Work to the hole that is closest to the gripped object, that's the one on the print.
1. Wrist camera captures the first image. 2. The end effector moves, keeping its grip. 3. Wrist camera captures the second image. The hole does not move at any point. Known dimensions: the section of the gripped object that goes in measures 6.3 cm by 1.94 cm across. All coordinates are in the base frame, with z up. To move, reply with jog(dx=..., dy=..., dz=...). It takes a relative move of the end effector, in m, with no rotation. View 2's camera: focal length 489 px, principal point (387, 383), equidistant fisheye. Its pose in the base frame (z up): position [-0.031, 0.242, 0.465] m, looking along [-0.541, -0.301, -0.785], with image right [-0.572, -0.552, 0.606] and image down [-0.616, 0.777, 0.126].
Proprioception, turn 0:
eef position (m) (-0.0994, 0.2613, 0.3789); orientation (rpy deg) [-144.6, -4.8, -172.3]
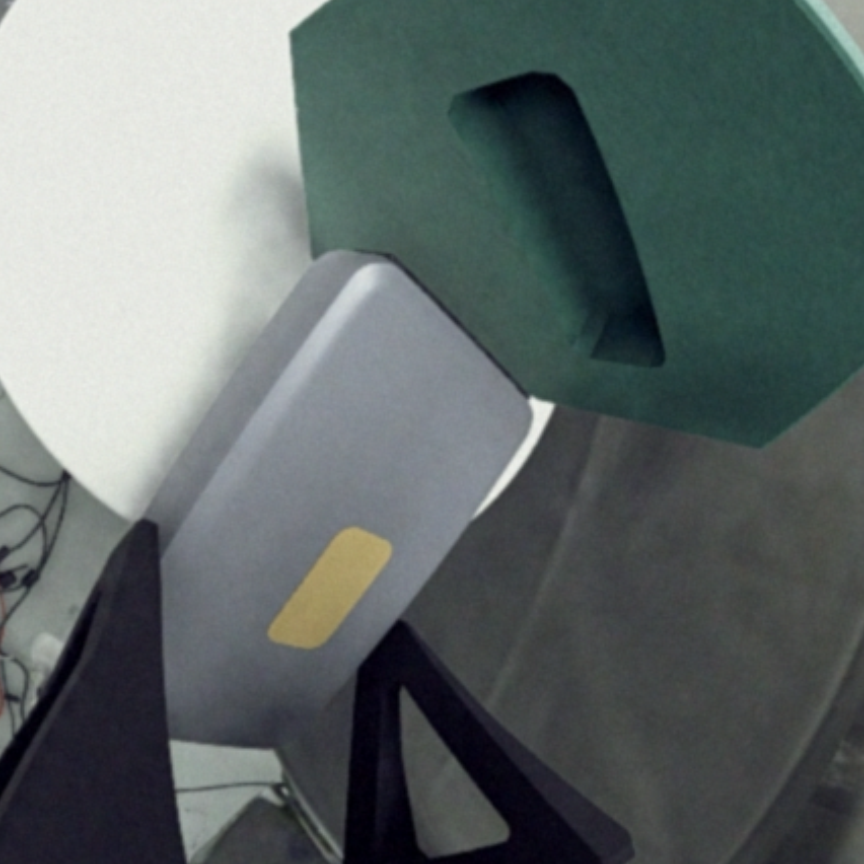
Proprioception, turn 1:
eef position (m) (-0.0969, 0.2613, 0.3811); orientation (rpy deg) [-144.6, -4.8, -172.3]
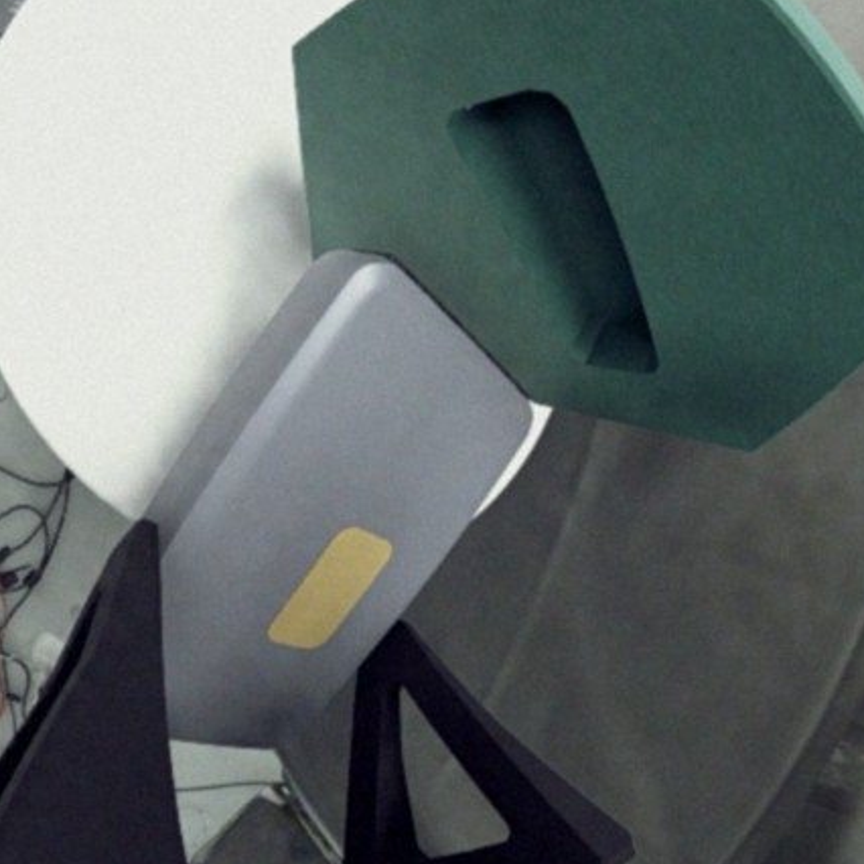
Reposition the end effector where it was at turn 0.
jog(dx=-0.0025, dy=0.0000, dz=-0.0022)
